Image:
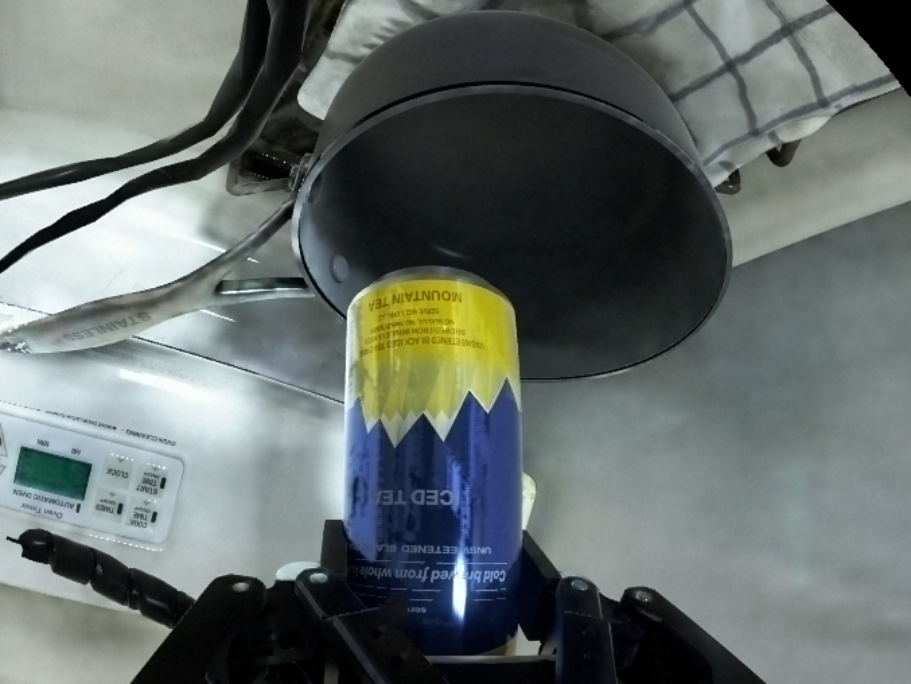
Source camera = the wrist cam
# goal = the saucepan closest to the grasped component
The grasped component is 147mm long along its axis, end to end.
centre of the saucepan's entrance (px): (515, 276)
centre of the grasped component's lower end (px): (430, 299)
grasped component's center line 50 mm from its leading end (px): (433, 438)
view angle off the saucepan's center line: 49°
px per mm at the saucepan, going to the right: 2.7
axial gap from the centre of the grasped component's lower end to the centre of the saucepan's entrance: 18.3 mm
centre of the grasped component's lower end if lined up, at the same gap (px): (516, 315)
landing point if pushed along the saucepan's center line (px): (433, 261)
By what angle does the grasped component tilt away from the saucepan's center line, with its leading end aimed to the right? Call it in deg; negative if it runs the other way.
-6
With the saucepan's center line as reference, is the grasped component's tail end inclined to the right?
yes
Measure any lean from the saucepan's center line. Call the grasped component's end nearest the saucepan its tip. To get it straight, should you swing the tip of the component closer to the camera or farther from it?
farther
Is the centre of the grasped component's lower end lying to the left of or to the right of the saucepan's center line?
left
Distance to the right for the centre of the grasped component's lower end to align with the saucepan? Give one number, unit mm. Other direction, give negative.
+30.3
